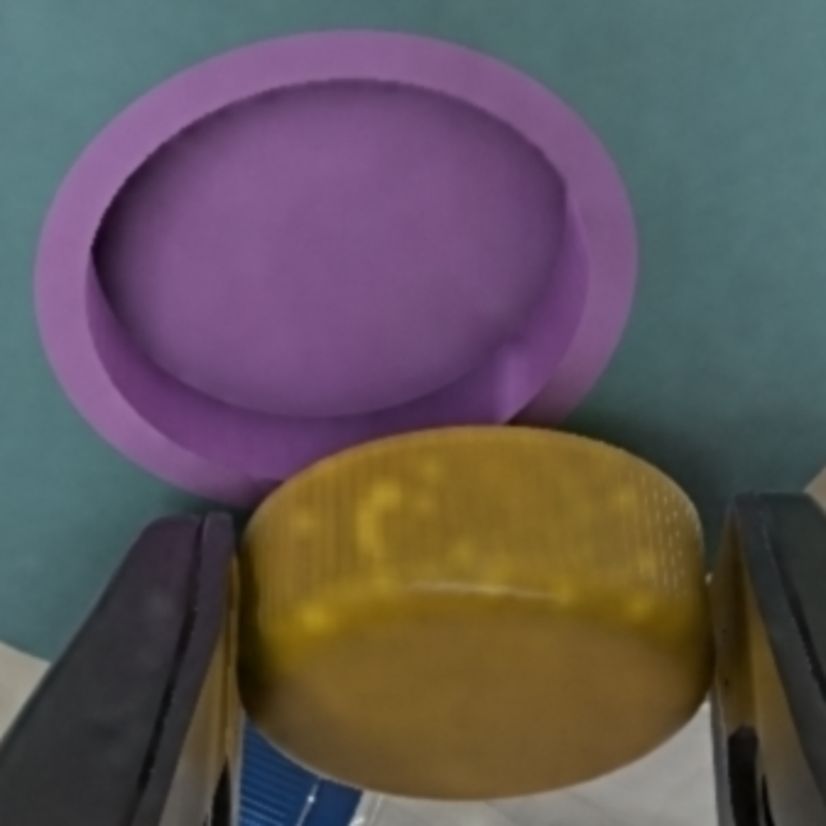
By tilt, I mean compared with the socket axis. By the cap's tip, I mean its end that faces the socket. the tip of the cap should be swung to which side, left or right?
left

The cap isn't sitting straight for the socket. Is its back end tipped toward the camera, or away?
Away

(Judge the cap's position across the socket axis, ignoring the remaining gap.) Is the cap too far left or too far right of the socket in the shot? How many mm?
Right, 4.9 mm

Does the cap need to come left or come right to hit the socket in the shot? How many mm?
Left, 4.9 mm

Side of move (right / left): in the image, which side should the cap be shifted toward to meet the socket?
Left

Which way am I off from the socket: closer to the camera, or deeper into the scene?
Deeper into the scene.
